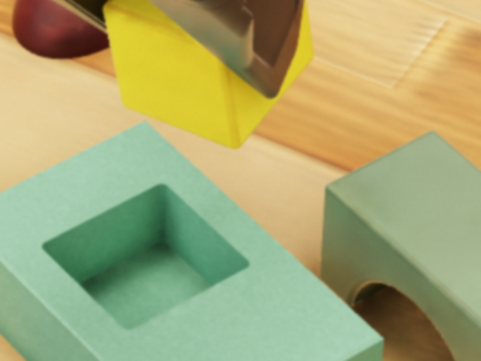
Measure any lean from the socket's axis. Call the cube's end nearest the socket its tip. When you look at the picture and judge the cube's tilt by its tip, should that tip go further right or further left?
The tip should go further left.

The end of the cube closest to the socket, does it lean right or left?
It leans right.

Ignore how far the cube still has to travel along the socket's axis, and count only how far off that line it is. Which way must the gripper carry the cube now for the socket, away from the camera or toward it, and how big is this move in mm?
Toward the camera, 15.3 mm.

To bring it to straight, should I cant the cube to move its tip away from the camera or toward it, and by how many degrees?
Tip toward the camera, 3°

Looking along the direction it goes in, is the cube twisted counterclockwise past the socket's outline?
Yes.

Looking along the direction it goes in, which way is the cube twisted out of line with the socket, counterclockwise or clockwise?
It's twisted 19° counterclockwise out of line.

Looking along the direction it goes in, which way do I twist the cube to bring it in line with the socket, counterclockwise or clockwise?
Twist it 19° clockwise.

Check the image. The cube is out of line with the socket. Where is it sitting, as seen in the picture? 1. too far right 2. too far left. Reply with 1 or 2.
1
